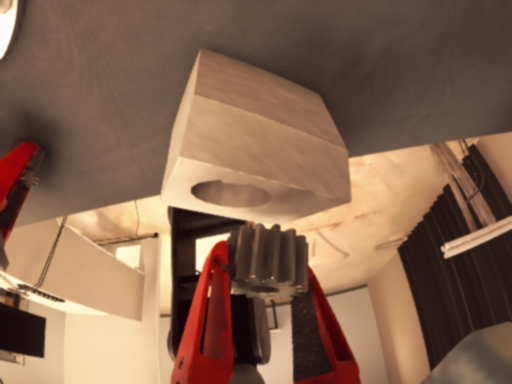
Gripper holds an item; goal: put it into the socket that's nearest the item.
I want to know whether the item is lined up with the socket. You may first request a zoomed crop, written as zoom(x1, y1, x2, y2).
zoom(70, 100, 320, 350)
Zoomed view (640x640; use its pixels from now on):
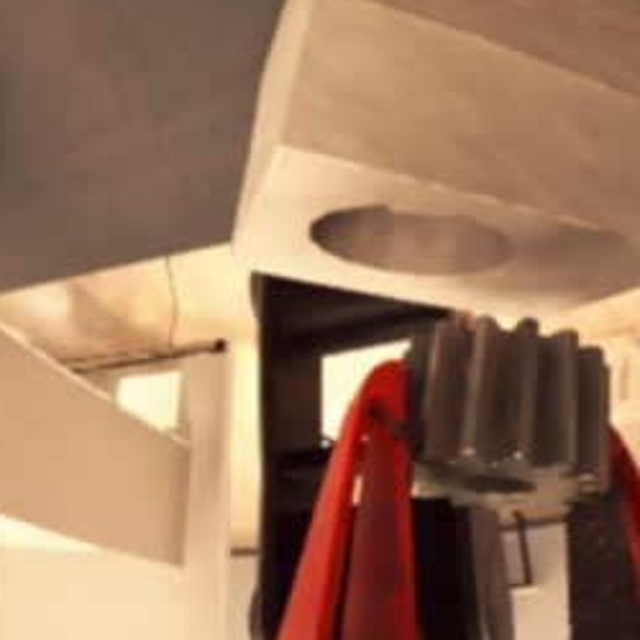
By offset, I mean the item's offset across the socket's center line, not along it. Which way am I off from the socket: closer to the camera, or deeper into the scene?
Deeper into the scene.
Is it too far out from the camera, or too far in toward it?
Too far out from the camera, 5 mm.
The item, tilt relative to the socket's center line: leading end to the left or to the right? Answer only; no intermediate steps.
Right
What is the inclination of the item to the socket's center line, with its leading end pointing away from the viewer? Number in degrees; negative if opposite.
17
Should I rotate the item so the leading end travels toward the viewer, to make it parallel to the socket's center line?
Yes
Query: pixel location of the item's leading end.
(506, 365)
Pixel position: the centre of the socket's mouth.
(411, 246)
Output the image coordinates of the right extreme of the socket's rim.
(516, 253)
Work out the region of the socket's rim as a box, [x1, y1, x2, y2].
[308, 205, 515, 275]
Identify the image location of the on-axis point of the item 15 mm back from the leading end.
(500, 434)
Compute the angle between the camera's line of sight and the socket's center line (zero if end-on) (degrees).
72
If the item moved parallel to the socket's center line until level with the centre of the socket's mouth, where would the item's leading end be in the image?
(511, 260)
